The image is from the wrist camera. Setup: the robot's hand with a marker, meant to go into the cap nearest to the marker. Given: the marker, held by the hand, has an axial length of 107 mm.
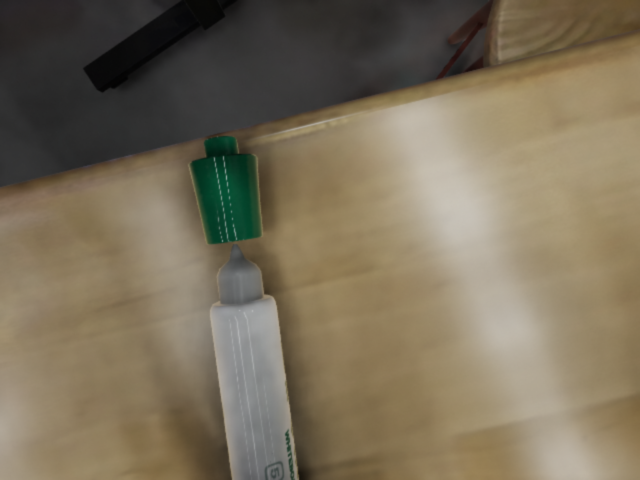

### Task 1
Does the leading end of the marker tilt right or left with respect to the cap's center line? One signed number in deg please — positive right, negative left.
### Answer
1

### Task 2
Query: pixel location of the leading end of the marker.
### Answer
(235, 244)

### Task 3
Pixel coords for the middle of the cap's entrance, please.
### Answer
(235, 240)

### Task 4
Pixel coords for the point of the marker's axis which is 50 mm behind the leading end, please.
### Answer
(259, 427)

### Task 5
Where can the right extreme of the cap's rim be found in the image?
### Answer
(260, 236)

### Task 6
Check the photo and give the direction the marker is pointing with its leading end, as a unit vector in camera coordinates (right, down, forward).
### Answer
[-0.12, -0.99, -0.04]

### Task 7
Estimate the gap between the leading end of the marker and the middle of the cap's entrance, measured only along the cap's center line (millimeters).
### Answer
0.9 mm

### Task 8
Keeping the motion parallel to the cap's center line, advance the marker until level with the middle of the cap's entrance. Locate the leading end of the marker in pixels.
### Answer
(234, 240)
